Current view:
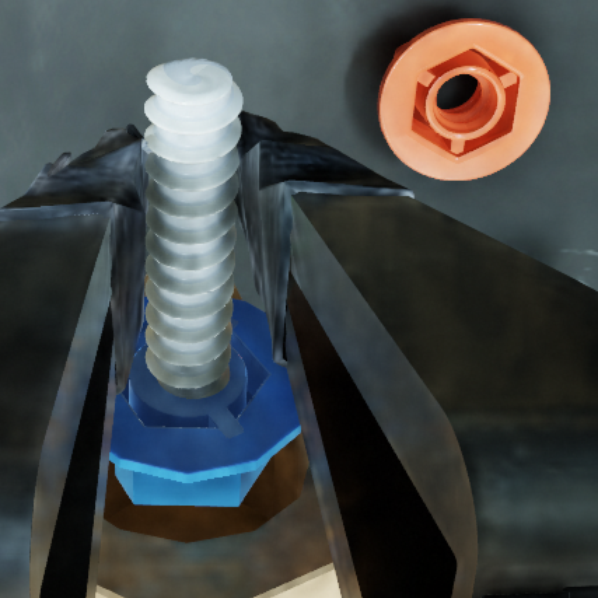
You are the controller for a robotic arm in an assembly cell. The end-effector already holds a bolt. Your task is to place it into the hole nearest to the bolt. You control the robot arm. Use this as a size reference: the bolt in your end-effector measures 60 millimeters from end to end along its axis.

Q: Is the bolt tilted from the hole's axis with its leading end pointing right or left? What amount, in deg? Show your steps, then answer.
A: Leading end at [186, 438]
50 mm back along its center line: [192, 148]
If it were straight, that would be at [185, 114]
The difference has a component of 6.9 px right
At about 8.06 px/mm, that's 6.9 / 8.06 = 0.9 mm
Its back end leans asin(0.9 / 50) = 1° that way, so its leading end points left
=> left, 1°

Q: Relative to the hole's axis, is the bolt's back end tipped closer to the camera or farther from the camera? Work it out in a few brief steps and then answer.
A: If it were straight, the bolt would be seen about 52° from end-on
It's seen about 42° from end-on
Its back end leans 52 - 42 = 10° closer to the camera, so its leading end points farther from the camera
=> closer

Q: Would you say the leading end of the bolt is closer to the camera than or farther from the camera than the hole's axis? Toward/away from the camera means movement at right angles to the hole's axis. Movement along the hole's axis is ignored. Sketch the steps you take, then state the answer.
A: Leading end at [186, 438], hole at [187, 453]
Gap along the axis ≈ 3.9 mm
Pushed straight in, it lands at [186, 460]
Its miss has a component of 7.1 px closer to the camera
Scale that way ≈ 4.55 px/mm
Offset = 7.1 / 4.55 = 1.6 mm
=> closer

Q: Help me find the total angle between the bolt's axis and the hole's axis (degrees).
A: 10°
